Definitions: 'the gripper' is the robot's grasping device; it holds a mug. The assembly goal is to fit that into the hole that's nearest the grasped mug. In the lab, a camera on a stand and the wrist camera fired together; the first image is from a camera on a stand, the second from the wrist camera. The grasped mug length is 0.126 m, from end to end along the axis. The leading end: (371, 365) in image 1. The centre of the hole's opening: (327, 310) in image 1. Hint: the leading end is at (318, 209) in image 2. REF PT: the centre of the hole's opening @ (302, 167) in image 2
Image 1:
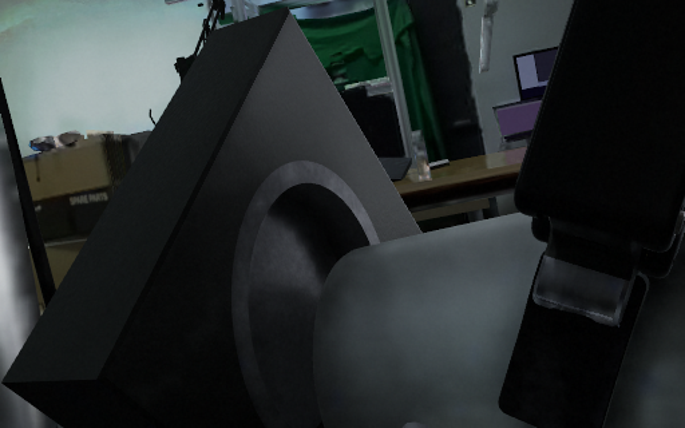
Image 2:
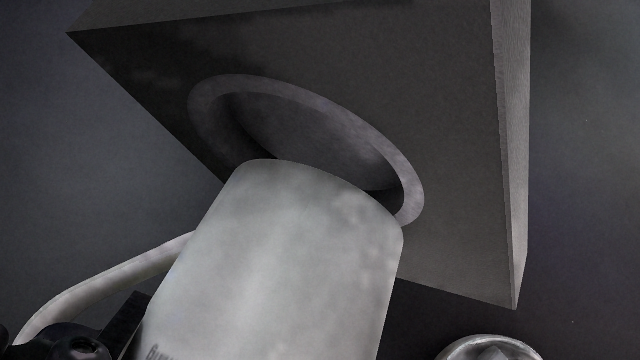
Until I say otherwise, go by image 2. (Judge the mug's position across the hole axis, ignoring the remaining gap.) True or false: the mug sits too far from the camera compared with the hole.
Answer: True

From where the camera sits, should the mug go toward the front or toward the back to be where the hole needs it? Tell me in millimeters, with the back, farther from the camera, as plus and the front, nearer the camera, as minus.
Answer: -22 mm

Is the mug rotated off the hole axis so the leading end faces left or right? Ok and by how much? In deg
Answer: 1 degree left

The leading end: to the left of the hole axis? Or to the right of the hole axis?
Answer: Right
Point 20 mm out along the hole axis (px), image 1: (388, 304)
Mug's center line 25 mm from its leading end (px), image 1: (448, 360)
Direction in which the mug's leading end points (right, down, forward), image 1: [-0.87, 0.15, 0.47]
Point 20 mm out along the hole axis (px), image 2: (277, 217)
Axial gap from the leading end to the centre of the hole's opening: 3 mm
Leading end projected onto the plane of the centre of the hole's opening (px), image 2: (321, 202)
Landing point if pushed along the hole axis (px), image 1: (361, 365)
